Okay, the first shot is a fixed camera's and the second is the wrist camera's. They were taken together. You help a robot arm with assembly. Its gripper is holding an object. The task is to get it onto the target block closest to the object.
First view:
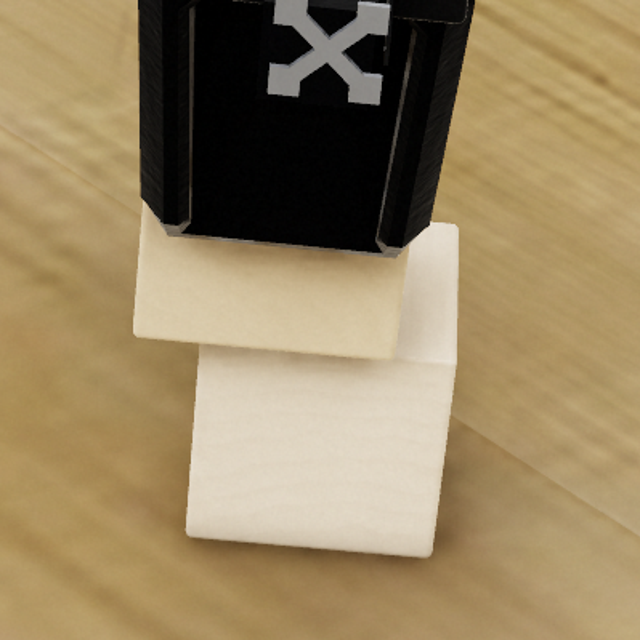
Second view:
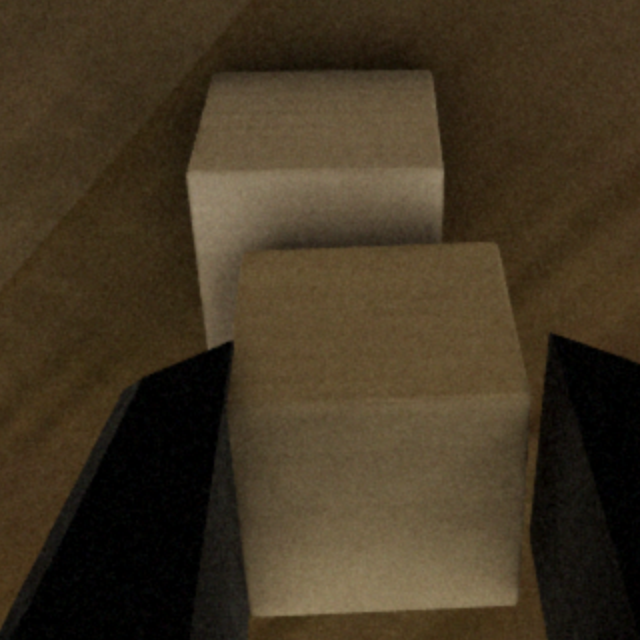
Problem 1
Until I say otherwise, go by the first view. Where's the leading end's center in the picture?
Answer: (267, 277)

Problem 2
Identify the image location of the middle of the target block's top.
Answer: (333, 277)

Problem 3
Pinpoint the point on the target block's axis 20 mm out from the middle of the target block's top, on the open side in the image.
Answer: (349, 124)

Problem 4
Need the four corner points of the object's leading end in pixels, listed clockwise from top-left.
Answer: (147, 195), (395, 219), (394, 364), (131, 339)

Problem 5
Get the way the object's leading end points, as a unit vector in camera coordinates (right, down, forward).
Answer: [-0.13, 0.78, 0.61]

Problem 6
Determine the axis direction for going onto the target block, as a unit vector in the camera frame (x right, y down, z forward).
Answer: [-0.11, 0.79, 0.60]

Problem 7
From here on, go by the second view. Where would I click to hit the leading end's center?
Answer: (374, 347)

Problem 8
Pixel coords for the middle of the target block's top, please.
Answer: (320, 280)

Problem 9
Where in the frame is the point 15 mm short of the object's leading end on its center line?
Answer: (377, 429)

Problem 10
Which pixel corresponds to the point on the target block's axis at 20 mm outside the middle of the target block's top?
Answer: (313, 389)

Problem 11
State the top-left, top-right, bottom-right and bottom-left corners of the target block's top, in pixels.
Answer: (183, 172), (445, 169), (440, 375), (209, 379)

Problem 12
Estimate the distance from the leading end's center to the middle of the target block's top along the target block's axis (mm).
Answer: 3.2 mm

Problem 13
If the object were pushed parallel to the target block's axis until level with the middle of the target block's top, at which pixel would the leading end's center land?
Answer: (374, 331)

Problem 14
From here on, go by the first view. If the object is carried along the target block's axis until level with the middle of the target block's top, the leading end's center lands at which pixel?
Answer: (265, 302)

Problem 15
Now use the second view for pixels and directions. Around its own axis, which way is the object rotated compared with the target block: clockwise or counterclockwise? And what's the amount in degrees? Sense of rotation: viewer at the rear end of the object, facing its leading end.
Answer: counterclockwise, 1°

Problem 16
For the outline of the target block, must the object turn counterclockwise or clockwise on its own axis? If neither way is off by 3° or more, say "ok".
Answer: ok

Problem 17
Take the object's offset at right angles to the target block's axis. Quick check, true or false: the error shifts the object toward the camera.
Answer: False

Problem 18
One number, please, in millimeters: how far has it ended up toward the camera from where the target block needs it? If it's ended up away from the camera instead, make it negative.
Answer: -7.0 mm

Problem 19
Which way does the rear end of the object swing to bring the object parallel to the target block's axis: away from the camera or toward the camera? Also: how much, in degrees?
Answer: away, 1°

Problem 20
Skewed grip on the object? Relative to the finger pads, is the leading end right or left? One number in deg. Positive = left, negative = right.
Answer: 0

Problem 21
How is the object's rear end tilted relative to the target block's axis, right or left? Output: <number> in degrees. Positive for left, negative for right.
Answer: -1
